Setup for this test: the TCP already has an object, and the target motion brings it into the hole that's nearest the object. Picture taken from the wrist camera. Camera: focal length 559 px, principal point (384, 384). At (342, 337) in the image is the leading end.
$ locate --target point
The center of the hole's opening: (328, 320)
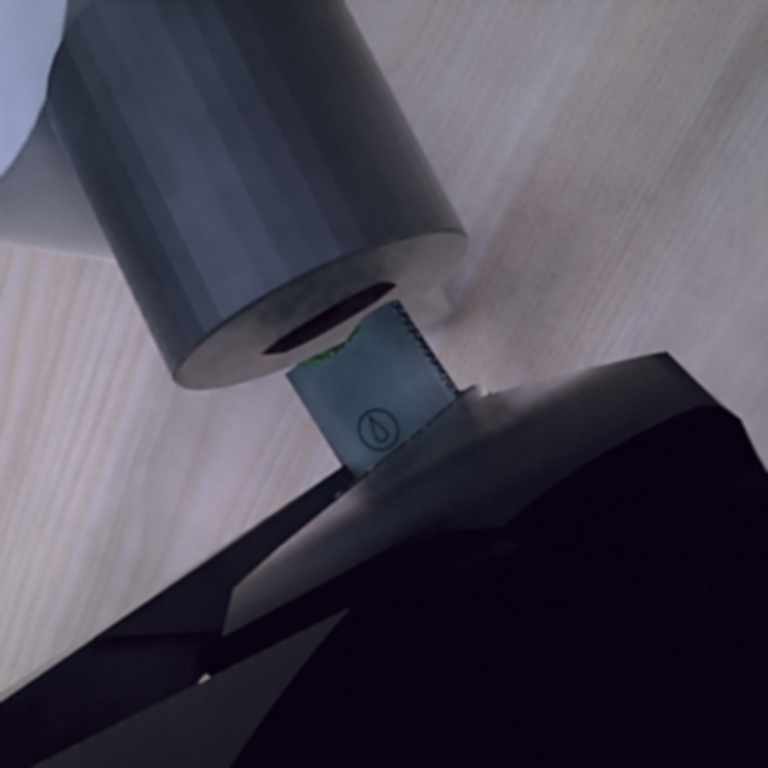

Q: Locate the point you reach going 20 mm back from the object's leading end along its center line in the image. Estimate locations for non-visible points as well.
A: (402, 432)

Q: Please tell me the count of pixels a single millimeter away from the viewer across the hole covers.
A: 1.3

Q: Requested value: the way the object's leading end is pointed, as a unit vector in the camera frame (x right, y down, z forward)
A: [-0.54, -0.84, 0.01]

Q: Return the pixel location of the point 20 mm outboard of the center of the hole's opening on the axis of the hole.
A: (379, 421)

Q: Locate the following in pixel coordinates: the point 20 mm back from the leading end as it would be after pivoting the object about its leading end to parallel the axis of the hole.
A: (392, 438)

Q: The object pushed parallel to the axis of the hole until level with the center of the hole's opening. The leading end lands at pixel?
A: (333, 319)

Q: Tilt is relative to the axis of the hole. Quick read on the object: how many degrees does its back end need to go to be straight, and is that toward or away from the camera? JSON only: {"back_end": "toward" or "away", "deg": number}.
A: {"back_end": "toward", "deg": 4}

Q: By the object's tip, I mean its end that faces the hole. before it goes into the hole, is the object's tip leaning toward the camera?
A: yes

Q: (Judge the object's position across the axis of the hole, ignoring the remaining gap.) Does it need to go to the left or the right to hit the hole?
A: left

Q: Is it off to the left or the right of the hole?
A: right

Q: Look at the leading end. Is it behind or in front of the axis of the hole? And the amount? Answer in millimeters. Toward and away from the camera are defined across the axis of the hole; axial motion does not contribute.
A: Behind, 1.1 mm
